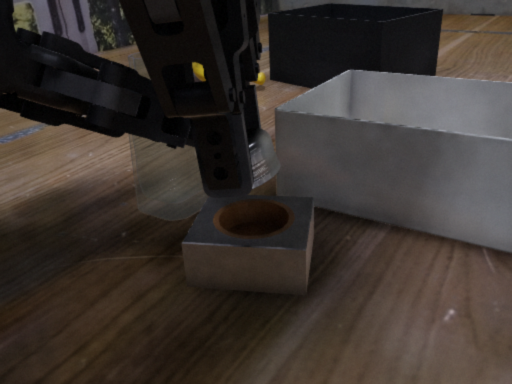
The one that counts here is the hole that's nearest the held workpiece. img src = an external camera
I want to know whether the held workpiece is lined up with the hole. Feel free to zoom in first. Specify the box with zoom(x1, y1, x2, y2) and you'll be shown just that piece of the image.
zoom(180, 130, 340, 290)
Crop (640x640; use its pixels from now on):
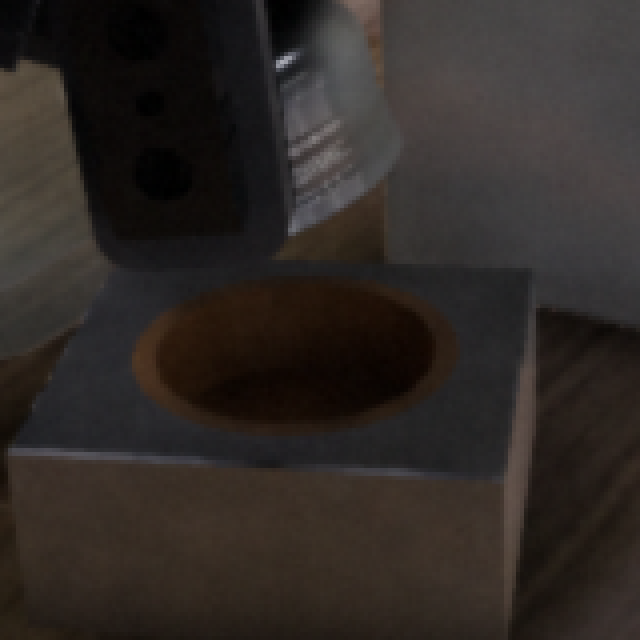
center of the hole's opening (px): [295, 349]
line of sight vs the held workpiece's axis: 70°

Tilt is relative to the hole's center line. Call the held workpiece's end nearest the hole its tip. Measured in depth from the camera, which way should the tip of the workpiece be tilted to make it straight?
Away from the camera

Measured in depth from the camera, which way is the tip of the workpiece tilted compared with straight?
Toward the camera
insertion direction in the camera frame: [0.04, 0.90, 0.44]

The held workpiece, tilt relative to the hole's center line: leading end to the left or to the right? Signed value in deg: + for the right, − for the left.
19

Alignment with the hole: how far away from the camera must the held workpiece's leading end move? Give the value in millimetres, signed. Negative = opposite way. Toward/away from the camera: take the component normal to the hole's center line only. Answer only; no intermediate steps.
-0.6
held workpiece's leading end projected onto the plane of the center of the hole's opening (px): [282, 347]
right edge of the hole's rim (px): [435, 341]
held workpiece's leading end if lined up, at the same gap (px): [286, 191]
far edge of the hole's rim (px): [291, 285]
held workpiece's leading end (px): [274, 189]
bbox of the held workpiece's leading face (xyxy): [147, 122, 401, 263]
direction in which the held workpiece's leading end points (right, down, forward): [0.37, 0.85, 0.37]

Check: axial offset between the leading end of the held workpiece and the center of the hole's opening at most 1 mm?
no
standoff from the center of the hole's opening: 21.9 mm
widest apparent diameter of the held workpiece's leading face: 275 px
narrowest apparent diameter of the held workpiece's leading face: 94 px
